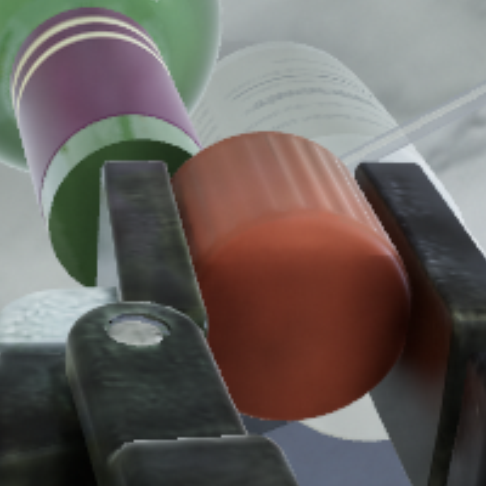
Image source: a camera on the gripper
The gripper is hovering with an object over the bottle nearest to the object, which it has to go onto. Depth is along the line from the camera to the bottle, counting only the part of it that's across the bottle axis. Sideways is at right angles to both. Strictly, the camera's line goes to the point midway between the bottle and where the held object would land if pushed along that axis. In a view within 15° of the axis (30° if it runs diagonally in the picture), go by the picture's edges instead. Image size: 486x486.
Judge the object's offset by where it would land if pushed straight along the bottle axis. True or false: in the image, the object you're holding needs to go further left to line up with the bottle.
True

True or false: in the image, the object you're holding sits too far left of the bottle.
False

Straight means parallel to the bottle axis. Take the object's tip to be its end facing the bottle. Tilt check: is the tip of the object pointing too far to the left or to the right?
right

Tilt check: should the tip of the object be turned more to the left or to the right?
left

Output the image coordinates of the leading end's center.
(257, 230)

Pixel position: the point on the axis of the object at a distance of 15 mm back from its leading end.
(282, 292)

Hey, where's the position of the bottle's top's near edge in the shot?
(102, 146)

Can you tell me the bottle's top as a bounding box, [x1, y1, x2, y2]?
[48, 139, 223, 299]

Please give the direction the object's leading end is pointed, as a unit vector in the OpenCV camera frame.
[-0.01, -0.39, 0.92]

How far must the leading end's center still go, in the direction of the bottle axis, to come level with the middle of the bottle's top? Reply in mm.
8 mm

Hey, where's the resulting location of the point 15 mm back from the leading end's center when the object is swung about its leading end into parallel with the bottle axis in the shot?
(290, 293)

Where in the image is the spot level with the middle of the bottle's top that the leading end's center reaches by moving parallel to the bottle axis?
(242, 199)

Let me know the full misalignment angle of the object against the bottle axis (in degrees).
3°
